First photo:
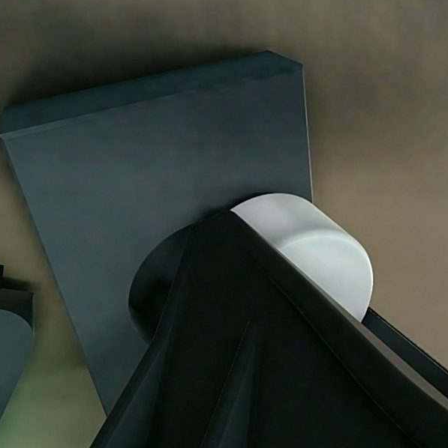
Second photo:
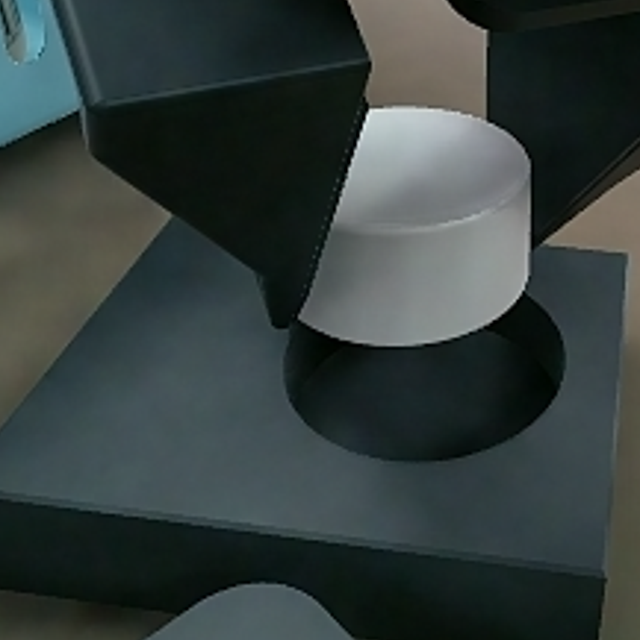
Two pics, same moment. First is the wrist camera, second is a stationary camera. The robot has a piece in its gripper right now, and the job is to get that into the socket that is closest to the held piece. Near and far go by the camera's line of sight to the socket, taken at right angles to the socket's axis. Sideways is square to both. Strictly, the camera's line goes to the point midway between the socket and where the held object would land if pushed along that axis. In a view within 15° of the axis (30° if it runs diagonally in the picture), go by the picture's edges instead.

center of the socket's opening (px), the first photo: (211, 289)
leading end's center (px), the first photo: (262, 264)
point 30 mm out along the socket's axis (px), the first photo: (256, 376)
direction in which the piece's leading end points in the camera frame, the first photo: [-0.44, -0.34, 0.83]
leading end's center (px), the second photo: (405, 268)
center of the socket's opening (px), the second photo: (426, 353)
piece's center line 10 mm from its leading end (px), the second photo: (402, 215)
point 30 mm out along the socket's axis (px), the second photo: (421, 185)
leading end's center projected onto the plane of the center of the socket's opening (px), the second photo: (406, 294)
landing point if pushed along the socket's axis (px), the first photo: (254, 253)
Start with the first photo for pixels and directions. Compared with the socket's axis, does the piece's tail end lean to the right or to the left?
right
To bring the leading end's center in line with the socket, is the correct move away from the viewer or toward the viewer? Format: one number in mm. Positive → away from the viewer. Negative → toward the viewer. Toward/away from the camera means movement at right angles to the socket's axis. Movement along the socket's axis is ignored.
2.2
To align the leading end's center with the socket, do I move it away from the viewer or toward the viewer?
away
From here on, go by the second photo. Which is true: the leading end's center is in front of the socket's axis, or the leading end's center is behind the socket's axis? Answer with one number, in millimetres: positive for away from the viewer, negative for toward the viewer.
14.2
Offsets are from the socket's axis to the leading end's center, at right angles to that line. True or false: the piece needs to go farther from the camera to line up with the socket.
False
